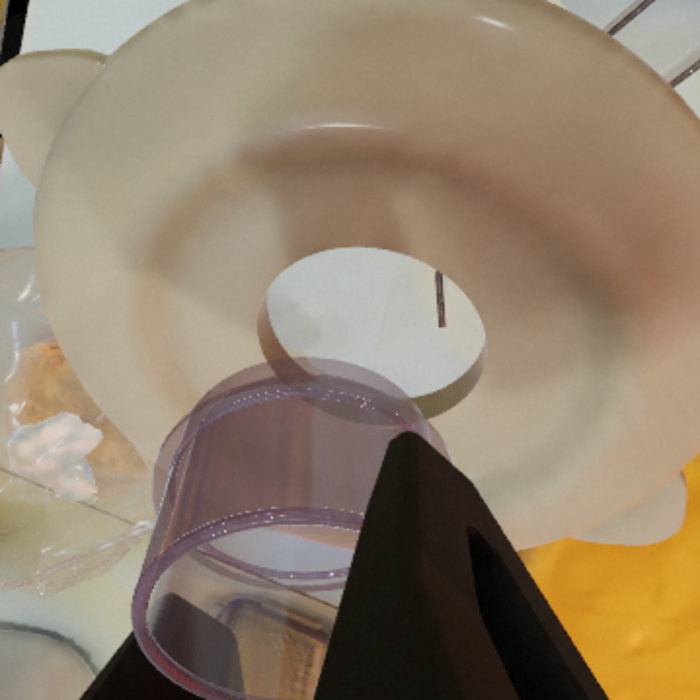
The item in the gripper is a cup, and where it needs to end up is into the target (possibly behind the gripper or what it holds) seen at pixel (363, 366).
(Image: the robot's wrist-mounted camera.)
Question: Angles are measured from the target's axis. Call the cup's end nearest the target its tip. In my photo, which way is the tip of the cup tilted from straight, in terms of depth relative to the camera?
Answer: Away from the camera

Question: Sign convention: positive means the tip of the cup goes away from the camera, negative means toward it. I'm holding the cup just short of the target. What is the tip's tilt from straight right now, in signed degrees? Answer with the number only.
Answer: 5

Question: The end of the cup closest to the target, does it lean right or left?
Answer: It leans left.

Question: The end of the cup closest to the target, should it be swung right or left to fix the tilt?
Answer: It should be swung right.

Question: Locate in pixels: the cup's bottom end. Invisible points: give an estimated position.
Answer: (307, 453)

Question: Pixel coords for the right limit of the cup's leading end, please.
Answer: (427, 467)

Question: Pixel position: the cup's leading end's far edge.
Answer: (289, 533)

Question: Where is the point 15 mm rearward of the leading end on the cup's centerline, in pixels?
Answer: (304, 532)

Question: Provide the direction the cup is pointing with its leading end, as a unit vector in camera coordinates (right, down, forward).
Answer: [-0.03, -0.50, 0.86]

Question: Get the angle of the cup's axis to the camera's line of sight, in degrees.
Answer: 47°

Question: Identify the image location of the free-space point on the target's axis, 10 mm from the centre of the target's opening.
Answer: (354, 405)

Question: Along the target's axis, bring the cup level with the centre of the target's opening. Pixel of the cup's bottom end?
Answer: (333, 361)

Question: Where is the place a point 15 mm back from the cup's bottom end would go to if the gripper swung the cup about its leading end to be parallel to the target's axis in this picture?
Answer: (284, 533)
